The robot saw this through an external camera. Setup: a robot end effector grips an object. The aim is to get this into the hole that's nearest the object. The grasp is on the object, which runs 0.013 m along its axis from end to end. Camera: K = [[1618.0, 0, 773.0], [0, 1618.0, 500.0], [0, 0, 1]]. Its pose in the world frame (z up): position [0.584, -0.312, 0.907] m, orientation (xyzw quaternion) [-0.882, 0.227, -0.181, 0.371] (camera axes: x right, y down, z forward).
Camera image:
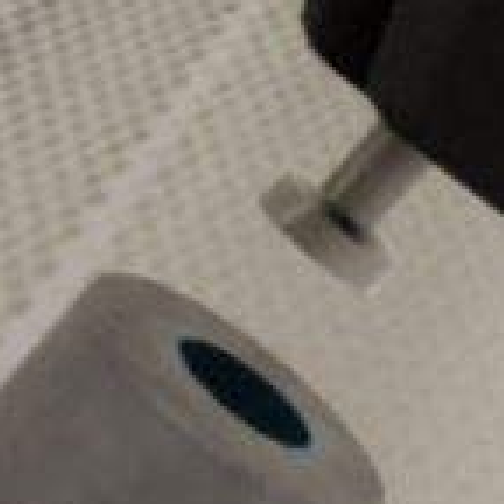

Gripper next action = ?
Move the object 2.8 mm right. Then guide it straight in.
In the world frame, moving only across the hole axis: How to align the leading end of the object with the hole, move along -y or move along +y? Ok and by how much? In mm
2.0 mm -y
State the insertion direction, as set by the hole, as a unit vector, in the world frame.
[-0.70, 0.00, -0.72]
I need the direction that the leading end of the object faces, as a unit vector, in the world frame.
[-0.69, -0.01, -0.72]
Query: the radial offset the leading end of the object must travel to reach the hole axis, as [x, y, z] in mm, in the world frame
[1.4, -2.0, -1.4]
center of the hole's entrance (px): (246, 392)
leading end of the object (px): (317, 244)
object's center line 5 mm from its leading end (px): (369, 184)
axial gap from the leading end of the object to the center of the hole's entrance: 10.4 mm
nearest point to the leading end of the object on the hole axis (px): (352, 274)
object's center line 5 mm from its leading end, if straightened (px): (369, 185)
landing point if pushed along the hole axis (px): (212, 363)
